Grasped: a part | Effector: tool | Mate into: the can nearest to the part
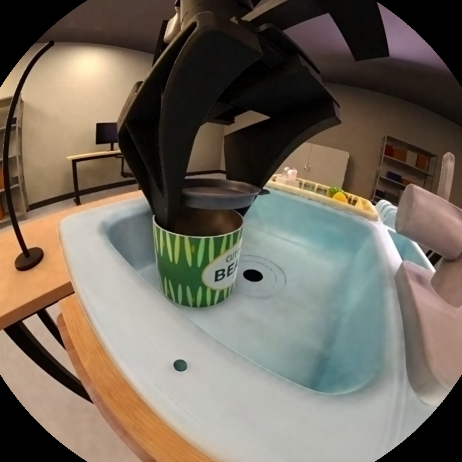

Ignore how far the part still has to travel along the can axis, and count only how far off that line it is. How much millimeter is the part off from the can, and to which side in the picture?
8.3 mm to the right

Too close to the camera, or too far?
Too far.

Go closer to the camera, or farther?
Closer.

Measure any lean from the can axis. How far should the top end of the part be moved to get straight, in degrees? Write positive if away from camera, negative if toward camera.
-3°

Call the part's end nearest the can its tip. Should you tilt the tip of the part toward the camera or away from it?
away

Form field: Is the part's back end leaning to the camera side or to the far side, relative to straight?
The back end leans 3° to the far side.
